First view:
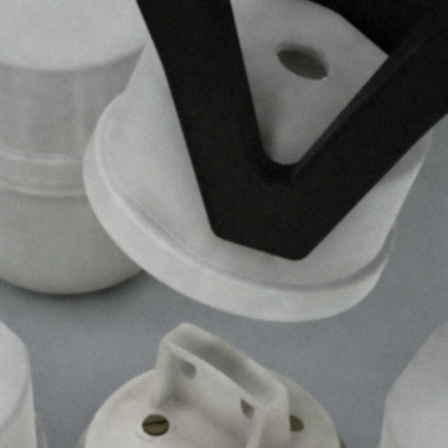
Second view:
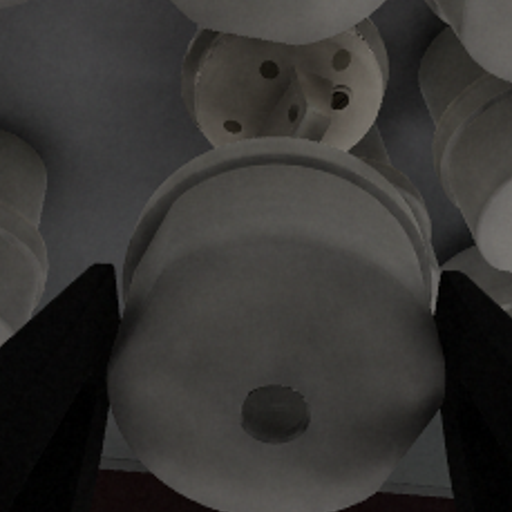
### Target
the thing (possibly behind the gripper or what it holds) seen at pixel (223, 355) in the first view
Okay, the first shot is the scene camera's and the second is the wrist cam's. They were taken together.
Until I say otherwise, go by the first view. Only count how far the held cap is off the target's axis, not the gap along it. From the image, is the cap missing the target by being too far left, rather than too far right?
No
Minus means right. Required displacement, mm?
1.0 mm
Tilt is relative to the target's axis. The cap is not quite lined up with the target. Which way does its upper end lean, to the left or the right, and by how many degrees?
To the right, 19°
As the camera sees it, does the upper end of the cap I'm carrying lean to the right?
Yes
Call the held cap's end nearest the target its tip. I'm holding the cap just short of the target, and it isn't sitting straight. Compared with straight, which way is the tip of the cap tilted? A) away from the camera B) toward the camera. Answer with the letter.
B
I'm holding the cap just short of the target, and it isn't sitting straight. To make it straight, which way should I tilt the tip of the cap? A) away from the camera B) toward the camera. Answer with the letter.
A
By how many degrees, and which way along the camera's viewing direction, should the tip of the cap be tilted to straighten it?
3° away from the camera
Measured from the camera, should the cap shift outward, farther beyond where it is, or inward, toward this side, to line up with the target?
Inward
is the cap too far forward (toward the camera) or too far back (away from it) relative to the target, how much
too far back, 5.9 mm
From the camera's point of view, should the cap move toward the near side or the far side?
Toward the near side.
